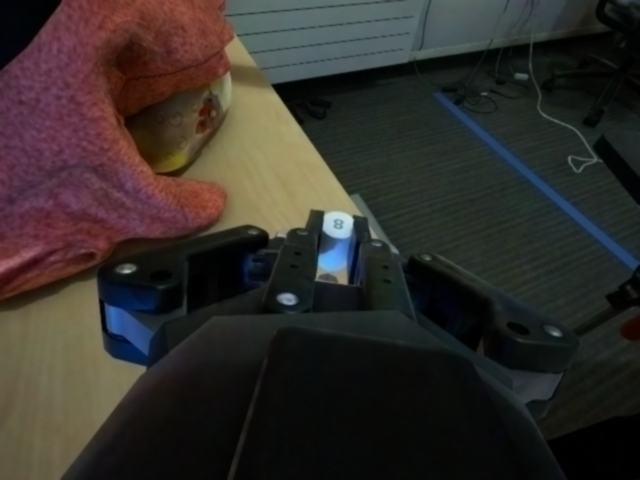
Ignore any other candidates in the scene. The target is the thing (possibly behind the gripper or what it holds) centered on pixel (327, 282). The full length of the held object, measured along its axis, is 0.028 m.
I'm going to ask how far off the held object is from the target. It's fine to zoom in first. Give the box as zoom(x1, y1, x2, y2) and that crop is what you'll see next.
zoom(290, 210, 390, 310)
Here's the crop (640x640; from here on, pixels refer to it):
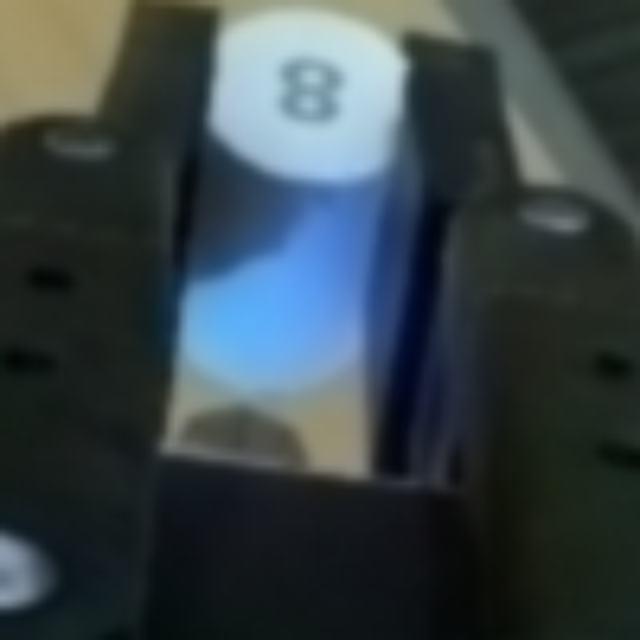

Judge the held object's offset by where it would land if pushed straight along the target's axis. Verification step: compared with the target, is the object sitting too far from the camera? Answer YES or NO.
YES

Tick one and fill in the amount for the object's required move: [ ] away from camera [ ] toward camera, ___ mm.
Toward camera, 3 mm

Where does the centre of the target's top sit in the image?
(239, 466)

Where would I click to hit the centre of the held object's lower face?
(266, 301)

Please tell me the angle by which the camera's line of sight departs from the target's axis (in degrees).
32

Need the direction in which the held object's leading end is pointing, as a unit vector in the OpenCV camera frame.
[-0.09, 0.61, 0.79]

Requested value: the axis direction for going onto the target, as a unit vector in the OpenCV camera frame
[-0.08, 0.62, 0.78]

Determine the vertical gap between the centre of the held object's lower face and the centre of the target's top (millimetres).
21

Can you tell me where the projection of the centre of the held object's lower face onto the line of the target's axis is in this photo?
(263, 331)

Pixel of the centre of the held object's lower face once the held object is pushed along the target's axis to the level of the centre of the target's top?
(241, 438)
